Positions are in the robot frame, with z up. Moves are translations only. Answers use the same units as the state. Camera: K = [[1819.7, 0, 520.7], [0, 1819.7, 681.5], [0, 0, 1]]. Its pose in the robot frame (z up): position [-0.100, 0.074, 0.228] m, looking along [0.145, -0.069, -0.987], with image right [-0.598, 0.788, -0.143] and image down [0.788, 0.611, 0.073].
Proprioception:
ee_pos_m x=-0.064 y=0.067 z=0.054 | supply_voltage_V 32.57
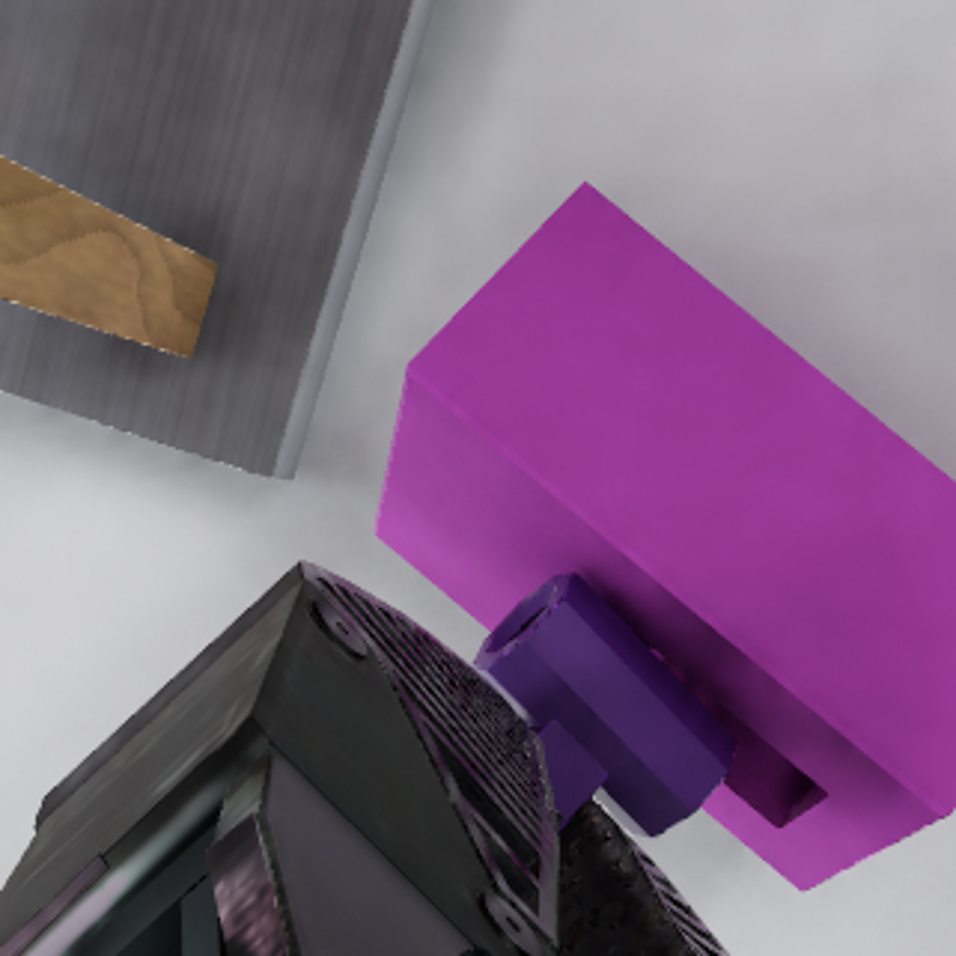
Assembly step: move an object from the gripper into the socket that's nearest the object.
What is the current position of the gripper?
x=-0.064 y=0.067 z=0.054
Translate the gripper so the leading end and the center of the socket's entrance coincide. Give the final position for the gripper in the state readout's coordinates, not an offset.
x=-0.061 y=0.075 z=0.047
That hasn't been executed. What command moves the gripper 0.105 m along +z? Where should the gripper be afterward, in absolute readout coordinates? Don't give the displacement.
x=-0.064 y=0.067 z=0.159
